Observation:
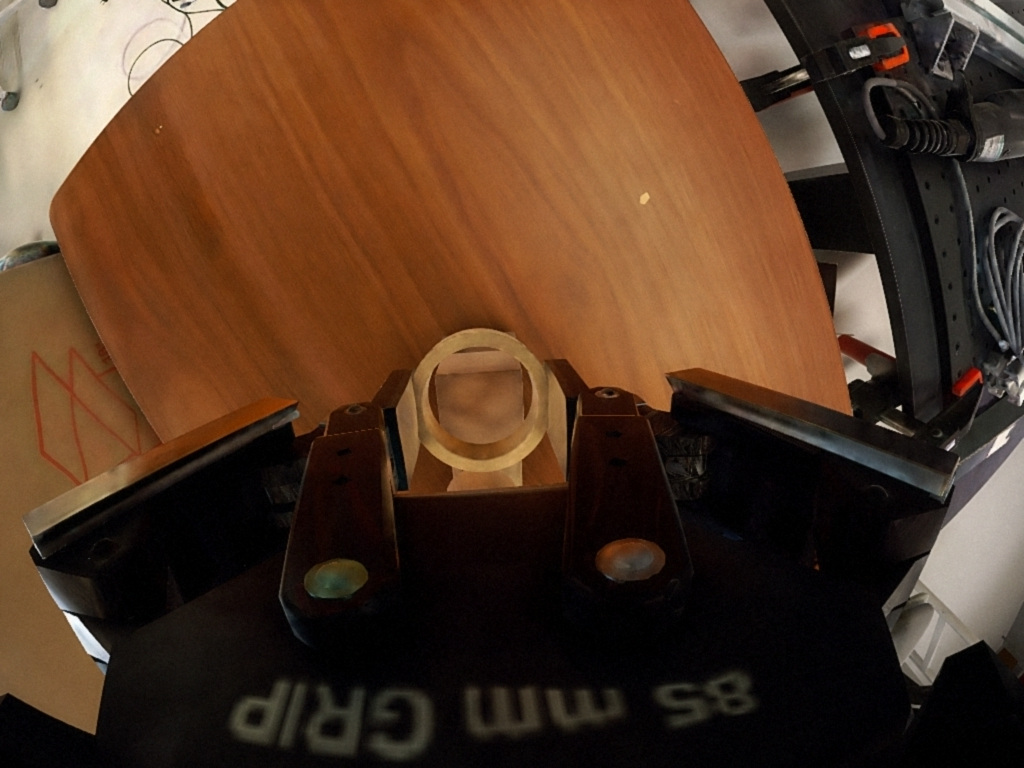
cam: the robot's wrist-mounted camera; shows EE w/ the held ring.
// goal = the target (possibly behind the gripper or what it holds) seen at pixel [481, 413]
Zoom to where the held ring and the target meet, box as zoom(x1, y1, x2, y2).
zoom(370, 210, 630, 470)
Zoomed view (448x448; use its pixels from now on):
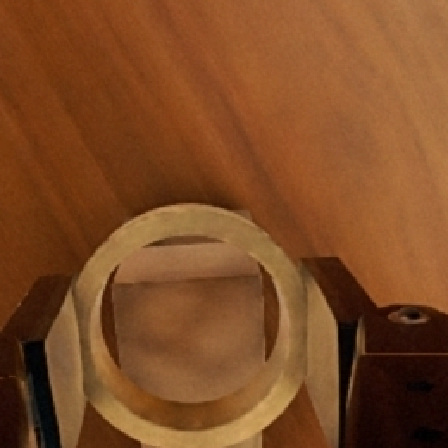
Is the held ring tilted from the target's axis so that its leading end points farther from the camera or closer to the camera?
farther
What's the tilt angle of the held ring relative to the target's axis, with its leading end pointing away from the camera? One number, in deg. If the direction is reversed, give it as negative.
7
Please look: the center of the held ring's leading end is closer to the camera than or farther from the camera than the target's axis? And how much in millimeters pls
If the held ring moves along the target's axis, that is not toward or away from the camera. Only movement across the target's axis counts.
9 mm closer
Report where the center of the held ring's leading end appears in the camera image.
[190, 316]
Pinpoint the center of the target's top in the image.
[191, 350]
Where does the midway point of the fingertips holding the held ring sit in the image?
[191, 318]
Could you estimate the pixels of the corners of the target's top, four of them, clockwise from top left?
[109, 284], [262, 273], [269, 413], [125, 422]
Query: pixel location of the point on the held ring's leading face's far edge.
[187, 422]
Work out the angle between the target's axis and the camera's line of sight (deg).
21
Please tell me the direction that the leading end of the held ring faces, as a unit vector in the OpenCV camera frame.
[-0.07, -0.18, 0.98]
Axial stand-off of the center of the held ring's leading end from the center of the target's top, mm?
5 mm
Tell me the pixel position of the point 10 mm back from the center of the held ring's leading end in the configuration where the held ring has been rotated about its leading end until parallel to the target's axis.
[189, 335]
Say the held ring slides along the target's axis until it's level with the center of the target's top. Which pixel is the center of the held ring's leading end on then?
[190, 306]
